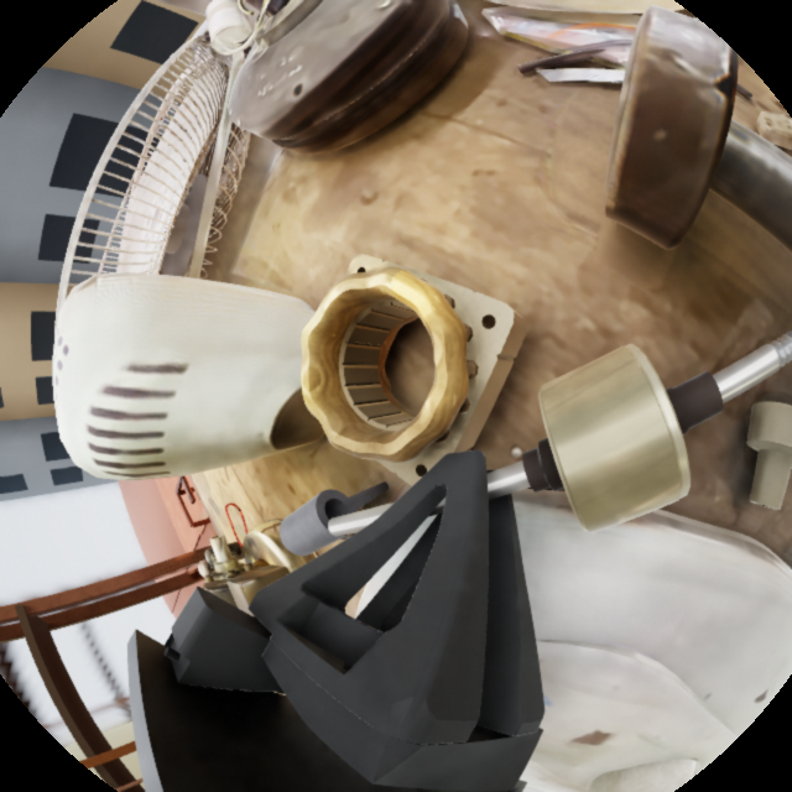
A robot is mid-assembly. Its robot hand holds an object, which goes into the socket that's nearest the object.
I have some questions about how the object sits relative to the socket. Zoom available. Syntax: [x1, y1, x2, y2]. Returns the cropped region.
[290, 470, 420, 600]
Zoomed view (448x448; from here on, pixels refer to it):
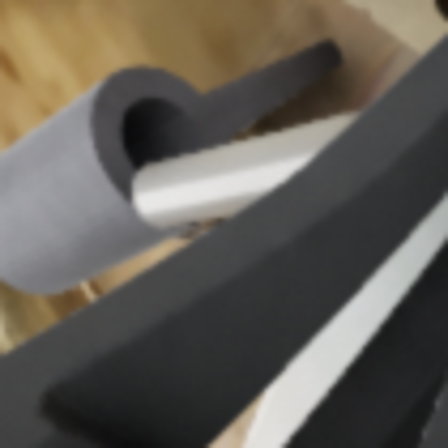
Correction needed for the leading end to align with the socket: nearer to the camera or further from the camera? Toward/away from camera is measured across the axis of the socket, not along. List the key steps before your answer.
Leading end at [152, 197], socket at [164, 143]
Gap along the axis ≈ 1.3 mm
Pushed straight in, it lands at [146, 200]
Its miss has a component of 45.7 px nearer to the camera
Scale that way ≈ 6.0 px/mm
Offset = 45.7 / 6.0 = 7.6 mm
=> Further
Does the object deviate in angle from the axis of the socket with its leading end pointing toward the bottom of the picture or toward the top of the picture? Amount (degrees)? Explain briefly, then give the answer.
Leading end at [152, 197]
20 mm back along its center line: [269, 171]
If it were straight, that would be at [253, 138]
The difference has a component of 36.1 px toward the bottom of the picture
At about 9.07 px/mm, that's 36.1 / 9.07 = 4.0 mm
Its tail end leans asin(4.0 / 20) = 12° that way, so its leading end points toward the top of the picture
=> Up, 12°
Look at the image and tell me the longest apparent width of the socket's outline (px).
103 px
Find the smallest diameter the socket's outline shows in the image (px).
75 px
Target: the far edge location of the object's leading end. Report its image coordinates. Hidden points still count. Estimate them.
[173, 184]
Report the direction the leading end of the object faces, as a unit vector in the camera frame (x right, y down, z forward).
[-0.76, 0.40, 0.51]
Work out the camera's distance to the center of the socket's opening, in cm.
14.9 cm
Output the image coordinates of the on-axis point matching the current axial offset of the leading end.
[170, 139]
